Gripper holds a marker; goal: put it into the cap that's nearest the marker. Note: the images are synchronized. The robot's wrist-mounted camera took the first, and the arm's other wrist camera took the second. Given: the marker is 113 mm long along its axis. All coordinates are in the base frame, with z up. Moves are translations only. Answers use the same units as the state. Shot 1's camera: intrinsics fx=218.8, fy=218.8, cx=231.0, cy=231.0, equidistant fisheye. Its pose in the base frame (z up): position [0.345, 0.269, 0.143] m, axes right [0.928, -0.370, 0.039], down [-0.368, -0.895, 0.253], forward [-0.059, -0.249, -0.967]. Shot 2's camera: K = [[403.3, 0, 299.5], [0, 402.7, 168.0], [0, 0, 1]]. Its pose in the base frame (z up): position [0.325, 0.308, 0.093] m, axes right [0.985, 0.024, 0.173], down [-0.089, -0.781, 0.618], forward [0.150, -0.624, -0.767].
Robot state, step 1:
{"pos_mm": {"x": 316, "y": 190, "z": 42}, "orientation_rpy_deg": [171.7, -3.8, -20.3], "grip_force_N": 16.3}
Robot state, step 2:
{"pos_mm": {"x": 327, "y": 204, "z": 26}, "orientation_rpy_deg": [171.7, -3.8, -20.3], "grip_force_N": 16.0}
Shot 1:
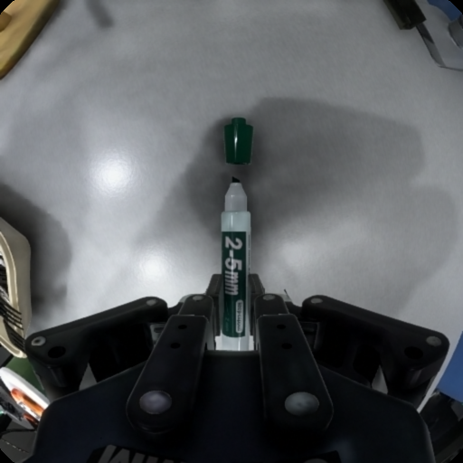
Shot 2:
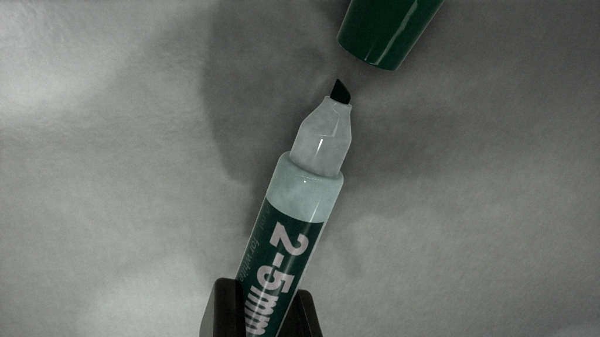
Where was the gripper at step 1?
{"x": 316, "y": 190, "z": 42}
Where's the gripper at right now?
{"x": 327, "y": 204, "z": 26}
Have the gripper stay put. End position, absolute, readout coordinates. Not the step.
{"x": 327, "y": 204, "z": 26}
